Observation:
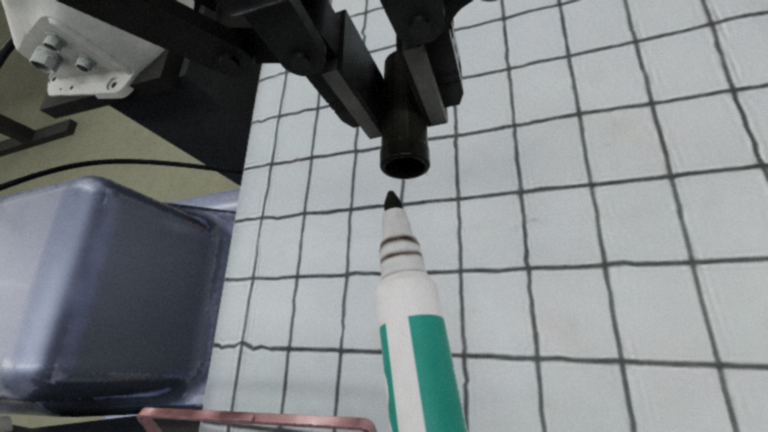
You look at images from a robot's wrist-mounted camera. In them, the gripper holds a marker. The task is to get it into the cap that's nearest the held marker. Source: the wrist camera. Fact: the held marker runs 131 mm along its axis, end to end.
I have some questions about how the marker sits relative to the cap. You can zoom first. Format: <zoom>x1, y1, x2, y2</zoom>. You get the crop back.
<zoom>300, 70, 510, 280</zoom>
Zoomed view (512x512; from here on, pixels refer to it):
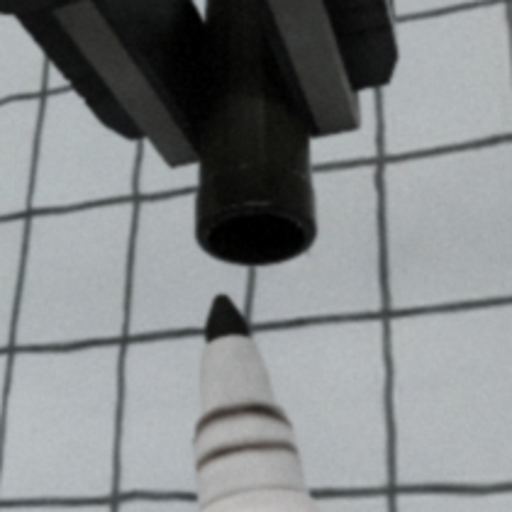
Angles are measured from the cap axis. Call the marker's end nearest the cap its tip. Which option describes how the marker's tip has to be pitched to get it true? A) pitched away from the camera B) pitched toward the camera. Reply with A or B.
B
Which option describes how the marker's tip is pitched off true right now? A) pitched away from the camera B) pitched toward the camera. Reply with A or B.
A
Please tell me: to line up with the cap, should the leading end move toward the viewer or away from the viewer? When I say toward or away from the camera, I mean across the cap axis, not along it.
Away
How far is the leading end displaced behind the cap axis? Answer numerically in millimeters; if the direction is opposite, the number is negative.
-3
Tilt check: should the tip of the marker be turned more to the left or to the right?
right
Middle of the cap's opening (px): (256, 239)
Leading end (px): (220, 296)
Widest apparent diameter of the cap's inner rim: 97 px
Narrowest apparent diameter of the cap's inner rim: 48 px
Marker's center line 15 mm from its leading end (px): (237, 401)
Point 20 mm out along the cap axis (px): (258, 381)
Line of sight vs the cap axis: 60°
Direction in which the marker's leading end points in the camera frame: [-0.12, -0.84, 0.53]
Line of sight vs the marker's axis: 55°
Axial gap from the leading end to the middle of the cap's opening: 10 mm
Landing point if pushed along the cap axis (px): (220, 227)
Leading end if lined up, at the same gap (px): (257, 306)
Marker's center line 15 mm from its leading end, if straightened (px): (221, 410)
